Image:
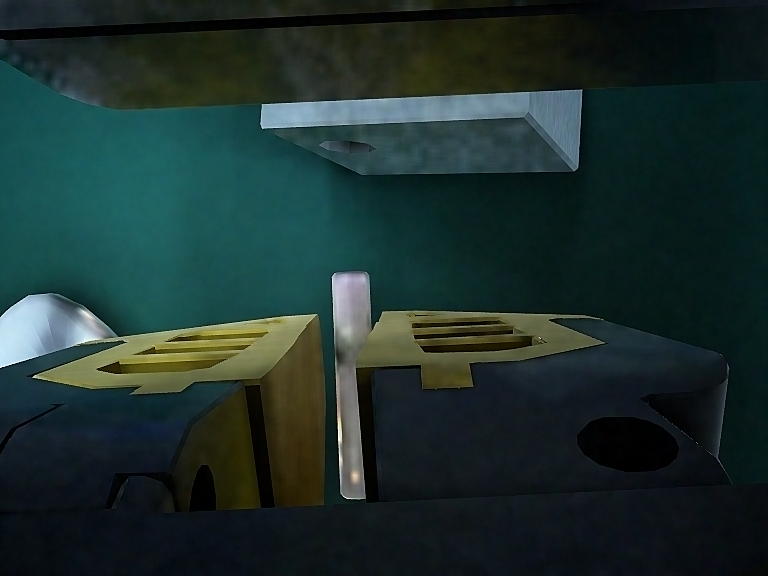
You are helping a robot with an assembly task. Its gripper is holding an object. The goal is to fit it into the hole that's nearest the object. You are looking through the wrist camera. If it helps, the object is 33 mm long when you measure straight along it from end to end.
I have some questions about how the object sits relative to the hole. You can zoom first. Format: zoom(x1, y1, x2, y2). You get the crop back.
zoom(180, 40, 600, 460)
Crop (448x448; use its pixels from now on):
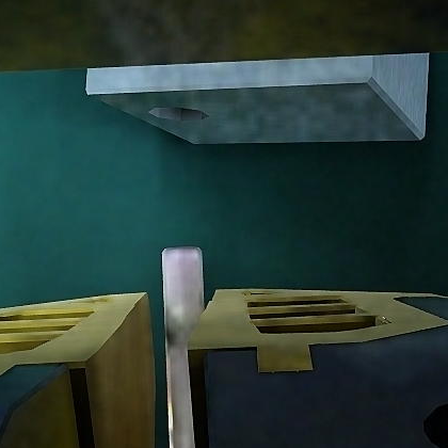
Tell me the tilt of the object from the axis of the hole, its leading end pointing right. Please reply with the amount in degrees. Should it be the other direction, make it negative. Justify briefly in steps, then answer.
Leading end at (181, 248)
20 mm back along its center line: (187, 391)
If it were straight, that would be at (172, 391)
The difference has a component of 15.3 px right
At about 7.21 px/mm, that's 15.3 / 7.21 = 2.1 mm
Its tail end leans asin(2.1 / 20) = 6° that way, so its leading end points left
=> -6
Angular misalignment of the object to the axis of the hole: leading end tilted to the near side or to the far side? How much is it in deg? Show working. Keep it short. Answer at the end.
If it were straight, the object would be seen about 86° from end-on
It's seen about 86° from end-on
Its tail end leans 86 - 86 = 0°
=> 0 degrees
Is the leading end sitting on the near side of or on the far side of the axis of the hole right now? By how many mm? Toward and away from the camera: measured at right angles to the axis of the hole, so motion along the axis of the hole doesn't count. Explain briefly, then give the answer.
Leading end at (181, 248), hole at (178, 114)
Gap along the axis ≈ 19.2 mm
Pushed straight in, it lands at (190, 112)
Its miss has a component of 2.7 px to the near side
Scale that way ≈ 1.52 px/mm
Offset = 2.7 / 1.52 = 1.8 mm
=> 1.8 mm to the near side
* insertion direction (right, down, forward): [0.06, -1.00, 0.05]
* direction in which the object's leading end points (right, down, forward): [-0.04, -1.00, 0.06]
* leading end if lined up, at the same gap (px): (169, 248)
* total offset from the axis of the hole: 2.5 mm
